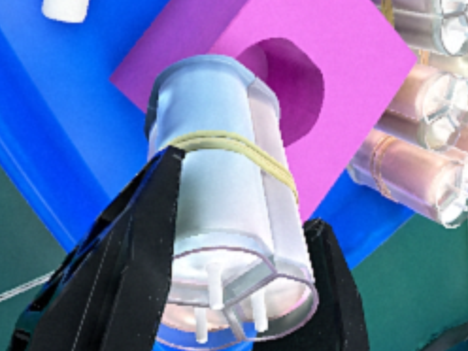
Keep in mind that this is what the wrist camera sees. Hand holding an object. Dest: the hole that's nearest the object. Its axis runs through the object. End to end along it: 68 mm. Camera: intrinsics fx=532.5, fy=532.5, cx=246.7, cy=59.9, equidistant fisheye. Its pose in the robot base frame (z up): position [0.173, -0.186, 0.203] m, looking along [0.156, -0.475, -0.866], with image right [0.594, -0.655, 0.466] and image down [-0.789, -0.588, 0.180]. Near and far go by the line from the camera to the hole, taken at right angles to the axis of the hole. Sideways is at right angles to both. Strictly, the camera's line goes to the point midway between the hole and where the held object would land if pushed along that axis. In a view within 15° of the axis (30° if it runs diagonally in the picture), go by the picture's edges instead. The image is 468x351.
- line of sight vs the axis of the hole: 34°
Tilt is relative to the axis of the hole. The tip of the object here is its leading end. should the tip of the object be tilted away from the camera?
no
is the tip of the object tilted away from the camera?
yes
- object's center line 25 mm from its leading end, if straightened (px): (252, 143)
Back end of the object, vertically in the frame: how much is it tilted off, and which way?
26°, down
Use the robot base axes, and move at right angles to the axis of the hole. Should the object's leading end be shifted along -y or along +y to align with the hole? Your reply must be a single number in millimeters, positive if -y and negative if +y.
20.0
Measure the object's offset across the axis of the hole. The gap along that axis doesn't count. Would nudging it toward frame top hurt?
No
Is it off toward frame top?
No
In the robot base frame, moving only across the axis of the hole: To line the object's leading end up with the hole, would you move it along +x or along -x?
+x
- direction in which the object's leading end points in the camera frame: [-0.10, -0.48, 0.87]
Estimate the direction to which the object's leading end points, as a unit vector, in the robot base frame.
[0.45, -0.07, -0.89]
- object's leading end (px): (210, 115)
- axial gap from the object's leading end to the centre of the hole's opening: 9.4 mm
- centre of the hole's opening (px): (273, 99)
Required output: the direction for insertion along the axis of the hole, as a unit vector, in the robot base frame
[0.00, 0.00, -1.00]
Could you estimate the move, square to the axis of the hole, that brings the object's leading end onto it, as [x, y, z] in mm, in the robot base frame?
[16.6, -20.0, 0.0]
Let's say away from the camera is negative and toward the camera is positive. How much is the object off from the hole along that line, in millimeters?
+22.4 mm
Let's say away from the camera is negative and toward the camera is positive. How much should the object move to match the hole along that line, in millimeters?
-22.4 mm
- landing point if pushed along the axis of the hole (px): (197, 106)
